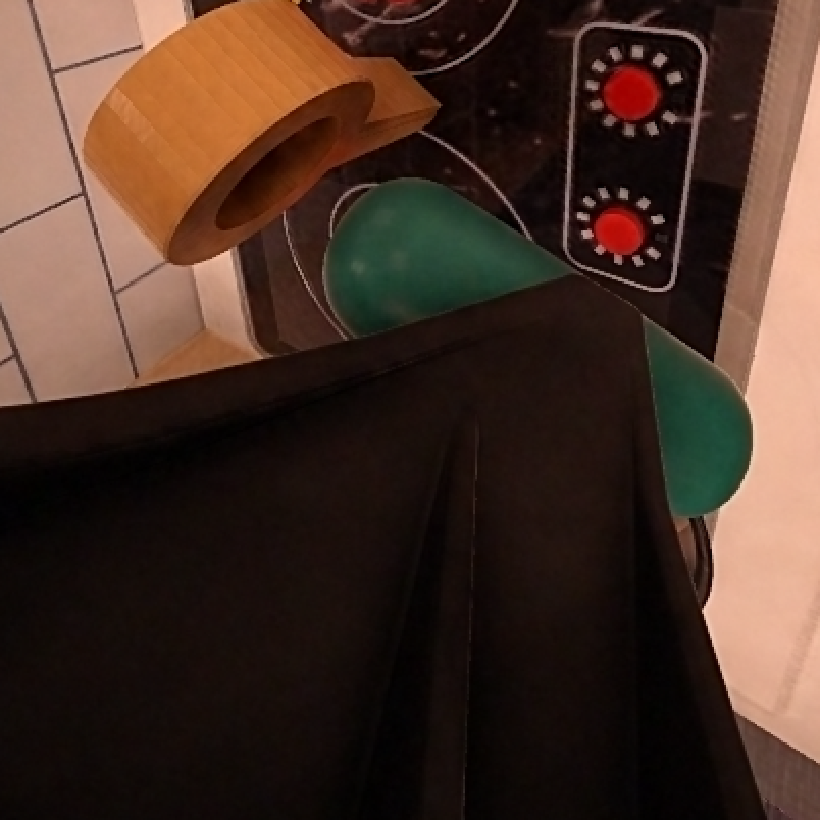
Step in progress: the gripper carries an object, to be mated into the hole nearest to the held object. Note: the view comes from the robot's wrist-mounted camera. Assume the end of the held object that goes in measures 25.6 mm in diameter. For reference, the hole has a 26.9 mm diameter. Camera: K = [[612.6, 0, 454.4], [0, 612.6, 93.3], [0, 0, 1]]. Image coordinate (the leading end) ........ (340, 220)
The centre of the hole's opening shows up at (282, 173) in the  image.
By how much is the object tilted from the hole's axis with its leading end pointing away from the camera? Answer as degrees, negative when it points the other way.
-11

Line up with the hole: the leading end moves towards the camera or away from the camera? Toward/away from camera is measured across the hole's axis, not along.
away

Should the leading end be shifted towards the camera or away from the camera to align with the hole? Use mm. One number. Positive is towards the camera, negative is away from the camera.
-13.0

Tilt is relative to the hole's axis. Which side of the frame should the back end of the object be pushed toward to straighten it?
Left

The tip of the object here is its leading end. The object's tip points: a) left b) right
a
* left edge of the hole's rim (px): (219, 229)
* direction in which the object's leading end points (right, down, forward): [-0.84, -0.55, -0.06]
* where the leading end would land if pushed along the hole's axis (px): (273, 149)
